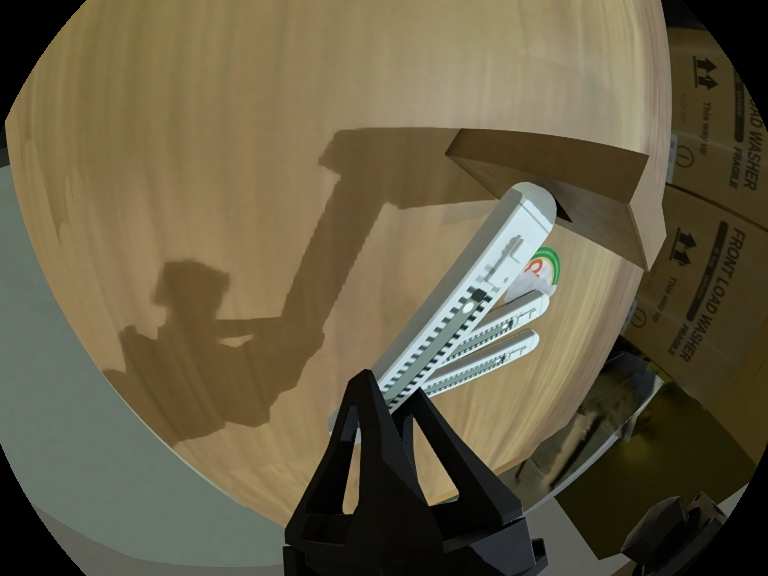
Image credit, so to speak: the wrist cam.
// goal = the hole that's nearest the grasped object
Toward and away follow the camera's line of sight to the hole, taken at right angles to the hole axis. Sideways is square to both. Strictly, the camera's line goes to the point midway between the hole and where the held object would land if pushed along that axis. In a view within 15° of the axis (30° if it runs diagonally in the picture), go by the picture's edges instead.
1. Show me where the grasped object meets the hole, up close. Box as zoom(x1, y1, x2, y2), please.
zoom(370, 90, 690, 410)
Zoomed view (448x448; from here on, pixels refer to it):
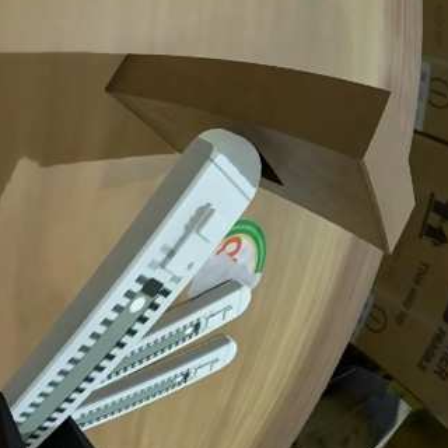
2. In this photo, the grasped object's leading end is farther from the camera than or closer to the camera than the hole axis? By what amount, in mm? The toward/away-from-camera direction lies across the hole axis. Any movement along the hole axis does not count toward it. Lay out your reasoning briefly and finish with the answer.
Leading end at x=243, y=140, hole at x=254, y=159
Gap along the axis ≈ 2.4 mm
Pushed straight in, it lands at x=248, y=133
Its miss has a component of 18.8 px closer to the camera
Scale that way ≈ 1.04 px/mm
Offset = 18.8 / 1.04 = 18.1 mm
Final answer: 18.1 mm closer
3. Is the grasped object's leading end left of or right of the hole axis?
left
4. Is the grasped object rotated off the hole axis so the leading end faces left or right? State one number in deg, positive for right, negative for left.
+5
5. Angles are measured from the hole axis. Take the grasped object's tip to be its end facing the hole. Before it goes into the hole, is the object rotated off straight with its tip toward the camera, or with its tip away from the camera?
It's rotated with its tip toward the camera.
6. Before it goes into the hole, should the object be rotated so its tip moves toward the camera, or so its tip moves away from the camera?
It should be rotated so its tip moves away from the camera.
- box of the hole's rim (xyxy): [222, 132, 283, 185]
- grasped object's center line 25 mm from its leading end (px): x=188, y=216
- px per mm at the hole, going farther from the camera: 0.9
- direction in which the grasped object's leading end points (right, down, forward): [0.54, -0.76, -0.36]
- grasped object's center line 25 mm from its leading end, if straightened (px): x=194, y=221
